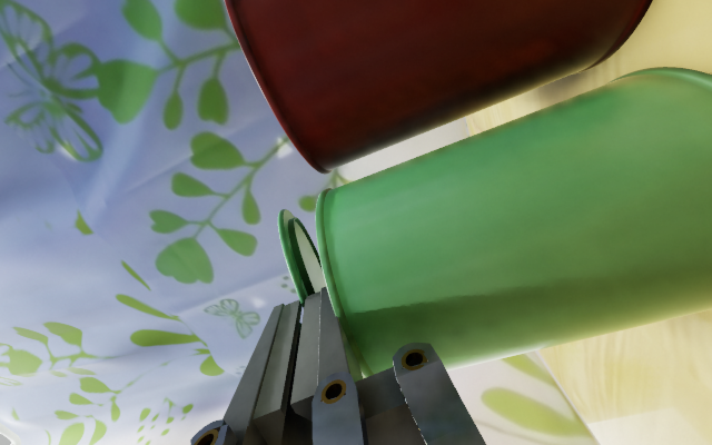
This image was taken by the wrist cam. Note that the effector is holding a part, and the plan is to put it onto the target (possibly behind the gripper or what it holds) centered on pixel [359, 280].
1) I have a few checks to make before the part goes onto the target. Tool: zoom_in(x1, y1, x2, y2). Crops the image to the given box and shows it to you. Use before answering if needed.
zoom_in(200, 65, 580, 445)
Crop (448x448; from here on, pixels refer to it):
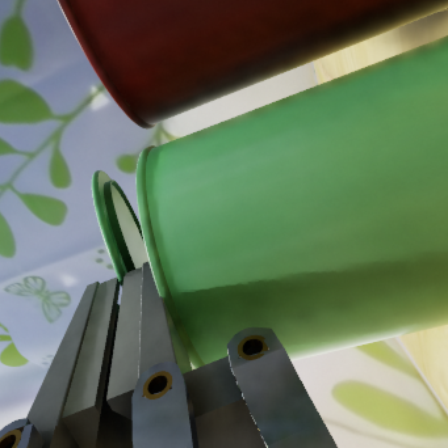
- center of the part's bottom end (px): [141, 248]
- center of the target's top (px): [187, 254]
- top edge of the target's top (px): [154, 148]
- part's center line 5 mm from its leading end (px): [132, 252]
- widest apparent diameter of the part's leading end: 153 px
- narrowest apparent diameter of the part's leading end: 21 px
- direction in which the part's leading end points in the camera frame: [0.92, -0.38, 0.06]
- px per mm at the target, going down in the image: 2.2
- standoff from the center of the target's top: 24 mm
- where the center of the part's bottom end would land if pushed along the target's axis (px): [186, 233]
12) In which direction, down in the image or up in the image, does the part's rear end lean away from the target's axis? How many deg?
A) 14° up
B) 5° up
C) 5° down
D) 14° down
C
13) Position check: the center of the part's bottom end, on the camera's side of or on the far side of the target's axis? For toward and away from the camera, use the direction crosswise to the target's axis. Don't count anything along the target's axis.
far side
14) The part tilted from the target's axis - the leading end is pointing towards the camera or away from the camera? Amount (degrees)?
away, 13°
